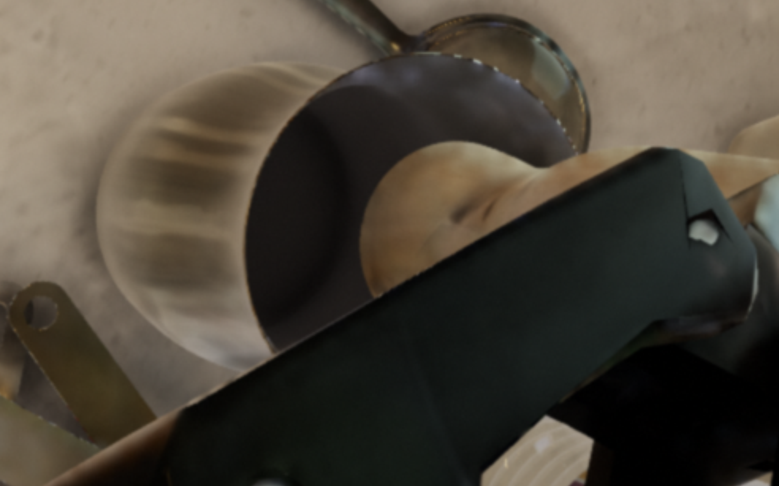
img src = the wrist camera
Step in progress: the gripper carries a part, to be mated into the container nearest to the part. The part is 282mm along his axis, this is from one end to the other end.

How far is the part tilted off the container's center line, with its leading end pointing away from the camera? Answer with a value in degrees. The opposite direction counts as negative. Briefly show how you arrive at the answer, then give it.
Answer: Leading end at (454, 242)
10 mm back along its center line: (469, 244)
If it were straight, that would be at (473, 244)
The difference has a component of 4.5 px nearer to the camera
At about 4.43 px/mm, that's 4.5 / 4.43 = 1.0 mm
Its rear end leans asin(1.0 / 10) = 6° that way, so its leading end points further from the camera
Final answer: 6
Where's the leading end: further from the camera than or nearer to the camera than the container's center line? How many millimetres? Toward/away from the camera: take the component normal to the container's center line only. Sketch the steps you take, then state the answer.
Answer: Leading end at (454, 242), container at (427, 240)
Gap along the axis ≈ 2.9 mm
Pushed straight in, it lands at (448, 241)
Its miss has a component of 21.0 px further from the camera
Scale that way ≈ 4.32 px/mm
Offset = 21.0 / 4.32 = 4.9 mm
Final answer: 4.9 mm further
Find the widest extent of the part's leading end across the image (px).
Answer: 200
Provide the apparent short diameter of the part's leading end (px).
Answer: 187
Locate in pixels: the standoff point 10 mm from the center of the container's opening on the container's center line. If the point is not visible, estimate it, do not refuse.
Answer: (446, 243)
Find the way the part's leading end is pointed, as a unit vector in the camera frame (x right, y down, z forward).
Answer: [-0.29, 0.09, 0.95]
